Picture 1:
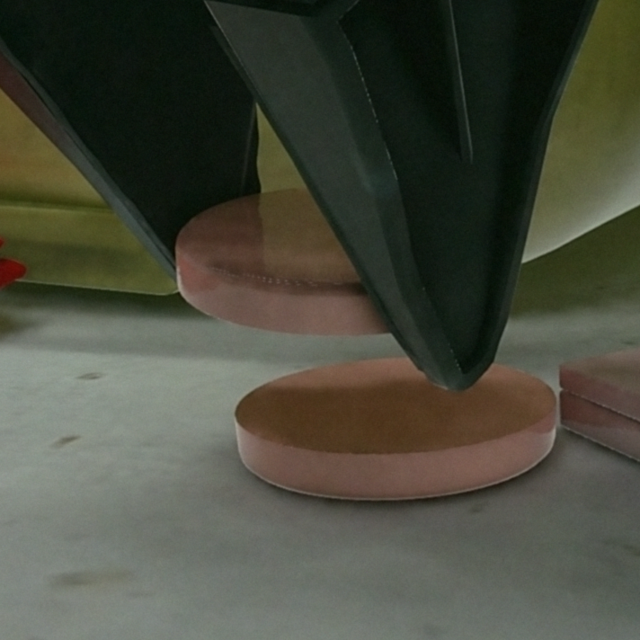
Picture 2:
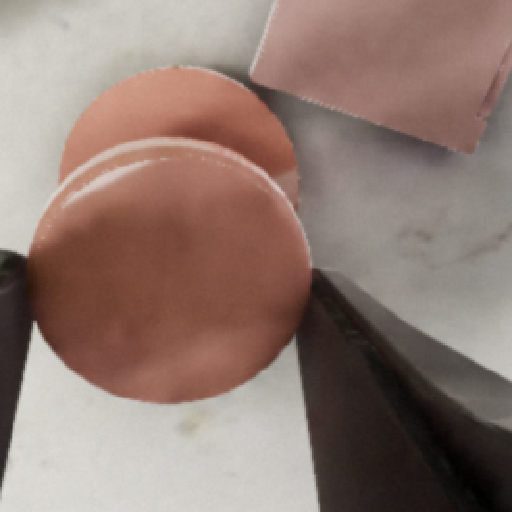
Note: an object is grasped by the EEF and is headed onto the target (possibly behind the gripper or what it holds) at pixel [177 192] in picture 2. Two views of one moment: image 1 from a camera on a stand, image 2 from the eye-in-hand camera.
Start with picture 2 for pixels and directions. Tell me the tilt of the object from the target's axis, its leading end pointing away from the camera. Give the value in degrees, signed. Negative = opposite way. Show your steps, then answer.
If it were straight, the object would be seen about 22° from end-on
It's seen about 25° from end-on
Its rear end leans 25 - 22 = 3° farther from the camera, so its leading end points closer to the camera
So: -3
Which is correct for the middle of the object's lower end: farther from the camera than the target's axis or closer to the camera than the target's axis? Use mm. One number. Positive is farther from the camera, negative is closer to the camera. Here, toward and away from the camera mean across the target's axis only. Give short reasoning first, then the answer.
Picture 2: leading end at x=169, y=270, target at x=177, y=192
Picture 1: leading end at x=348, y=275, target at x=395, y=400
Let g be the gap along the axis, d the offset away from picture 2's camera, and s the offset to the right in picture 2
s ≈ 2.2 mm
In picture 2 it looks 16.1 mm out along the axis: 0.27 g + 0.96 d - 0.02 s = 16.1
In picture 1 it looks 21.4 mm out along the axis: 0.96 g - 0.16 d - 0.25 s = 21.4
Solving: g = 24.5 mm, d = 9.9 mm
So: 9.9
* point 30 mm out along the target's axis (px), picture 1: x=389, y=234
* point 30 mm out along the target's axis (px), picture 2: x=167, y=232
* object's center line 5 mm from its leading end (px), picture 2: x=169, y=281
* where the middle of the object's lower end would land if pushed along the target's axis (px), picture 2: x=177, y=233
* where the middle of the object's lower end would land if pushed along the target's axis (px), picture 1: x=354, y=414
